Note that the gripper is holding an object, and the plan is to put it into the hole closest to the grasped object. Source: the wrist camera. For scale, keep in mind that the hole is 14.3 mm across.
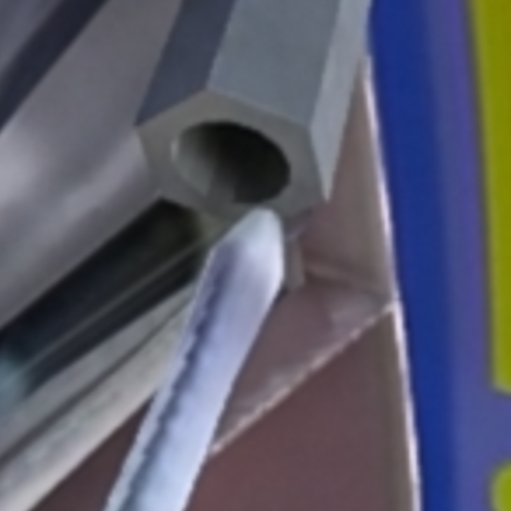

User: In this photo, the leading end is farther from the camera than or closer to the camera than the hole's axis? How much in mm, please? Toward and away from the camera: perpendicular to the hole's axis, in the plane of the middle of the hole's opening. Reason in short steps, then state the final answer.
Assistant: Leading end at (265, 220), hole at (231, 164)
Gap along the axis ≈ 3.2 mm
Pushed straight in, it lands at (270, 201)
Its miss has a component of 24.6 px farther from the camera
Scale that way ≈ 5.47 px/mm
Offset = 24.6 / 5.47 = 4.5 mm
So: Farther, 4.5 mm
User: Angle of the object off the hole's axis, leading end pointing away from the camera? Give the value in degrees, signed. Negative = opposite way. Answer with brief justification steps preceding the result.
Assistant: If it were straight, the object would be seen about 51° from end-on
It's seen about 47° from end-on
Its rear end leans 51 - 47 = 4° closer to the camera, so its leading end points farther from the camera
So: +4
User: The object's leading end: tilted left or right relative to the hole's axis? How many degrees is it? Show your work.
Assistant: Leading end at (265, 220)
30 mm back along its center line: (182, 419)
If it were straight, that would be at (205, 437)
The difference has a component of 27.9 px left
At about 9.67 px/mm, that's 27.9 / 9.67 = 2.9 mm
Its rear end leans asin(2.9 / 30) = 6° that way, so its leading end points right
So: Right, 6°
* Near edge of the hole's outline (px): (241, 123)
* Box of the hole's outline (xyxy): [172, 120, 290, 204]
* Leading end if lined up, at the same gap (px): (225, 183)
